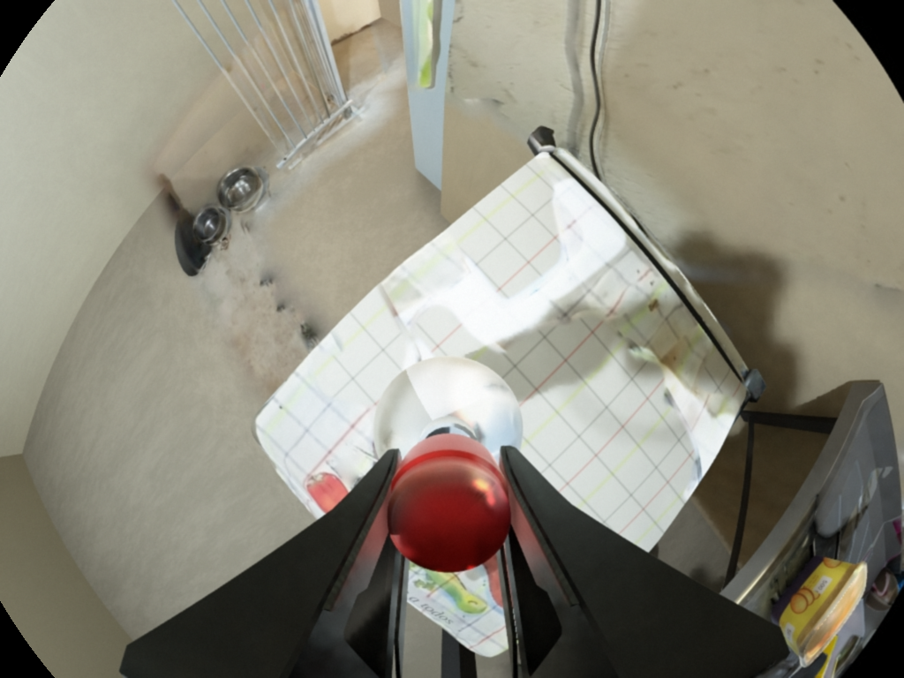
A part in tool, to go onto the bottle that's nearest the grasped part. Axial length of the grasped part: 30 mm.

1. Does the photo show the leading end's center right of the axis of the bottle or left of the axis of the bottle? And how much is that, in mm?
Right, 0.3 mm
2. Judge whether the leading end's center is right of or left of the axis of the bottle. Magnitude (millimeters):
Right, 0.3 mm
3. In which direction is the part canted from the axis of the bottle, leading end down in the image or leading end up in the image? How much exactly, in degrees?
0°
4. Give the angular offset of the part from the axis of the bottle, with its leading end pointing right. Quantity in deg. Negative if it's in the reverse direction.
0
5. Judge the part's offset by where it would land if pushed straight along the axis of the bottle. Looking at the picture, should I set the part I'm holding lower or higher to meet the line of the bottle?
higher
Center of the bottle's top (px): (448, 453)
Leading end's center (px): (449, 481)
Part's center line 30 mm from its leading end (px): (449, 525)
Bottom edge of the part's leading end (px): (449, 525)
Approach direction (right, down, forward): [-0.01, 0.08, 1.00]
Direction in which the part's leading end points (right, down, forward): [-0.01, 0.08, 1.00]
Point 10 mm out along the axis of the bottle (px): (448, 460)
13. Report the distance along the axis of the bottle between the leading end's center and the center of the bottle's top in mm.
Unclear from nearly end-on: roughly 25 to 38 mm. A side view would help.
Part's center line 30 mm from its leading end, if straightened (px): (449, 526)
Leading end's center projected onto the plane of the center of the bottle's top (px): (449, 457)
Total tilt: 0°
